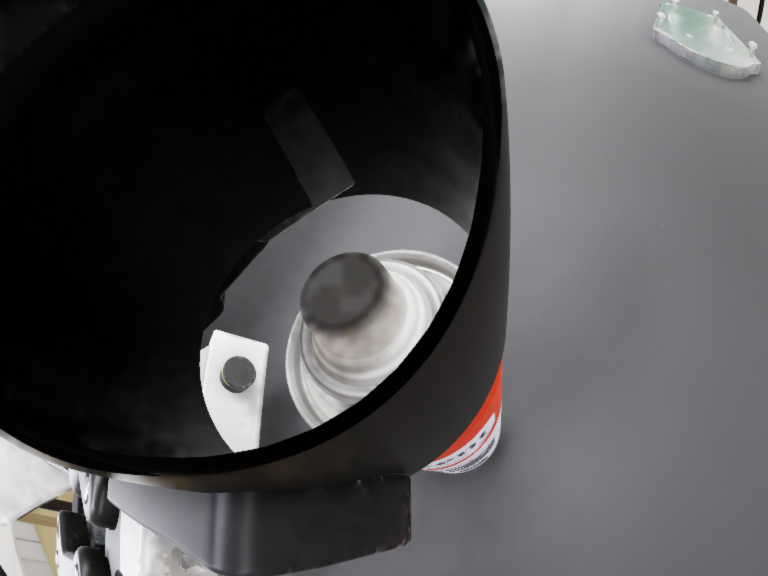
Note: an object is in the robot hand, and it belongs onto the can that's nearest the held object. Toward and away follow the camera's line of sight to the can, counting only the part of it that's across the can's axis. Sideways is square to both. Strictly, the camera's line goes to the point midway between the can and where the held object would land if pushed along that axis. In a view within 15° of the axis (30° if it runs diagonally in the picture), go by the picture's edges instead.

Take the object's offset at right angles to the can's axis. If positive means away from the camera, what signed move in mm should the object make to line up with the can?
+5.0 mm
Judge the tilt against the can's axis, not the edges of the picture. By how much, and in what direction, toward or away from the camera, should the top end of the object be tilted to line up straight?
2° away from the camera
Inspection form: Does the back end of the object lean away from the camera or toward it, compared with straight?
The back end leans 2° toward the camera.
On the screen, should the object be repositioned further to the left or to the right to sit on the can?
It should be repositioned further to the right.
